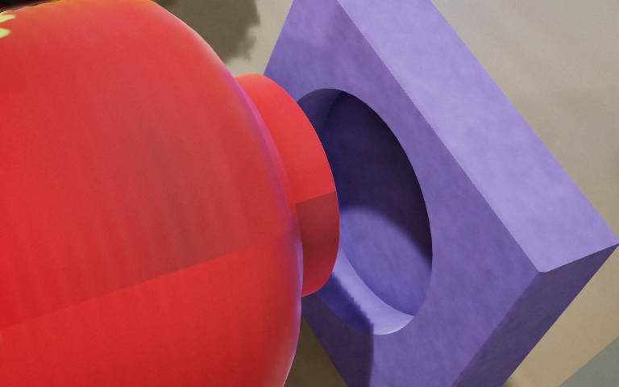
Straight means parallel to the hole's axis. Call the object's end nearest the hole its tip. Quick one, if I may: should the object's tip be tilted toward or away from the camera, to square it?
Away
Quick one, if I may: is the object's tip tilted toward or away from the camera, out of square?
Toward
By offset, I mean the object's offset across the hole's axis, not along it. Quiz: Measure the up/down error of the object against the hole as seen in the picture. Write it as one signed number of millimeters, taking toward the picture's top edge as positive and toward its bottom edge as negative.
+11.9 mm
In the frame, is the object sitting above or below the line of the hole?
Above
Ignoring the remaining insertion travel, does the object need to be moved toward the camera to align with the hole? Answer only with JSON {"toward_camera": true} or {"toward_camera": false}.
{"toward_camera": true}
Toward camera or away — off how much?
7.9 mm away from the camera.
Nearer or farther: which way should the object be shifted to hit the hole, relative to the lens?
Nearer
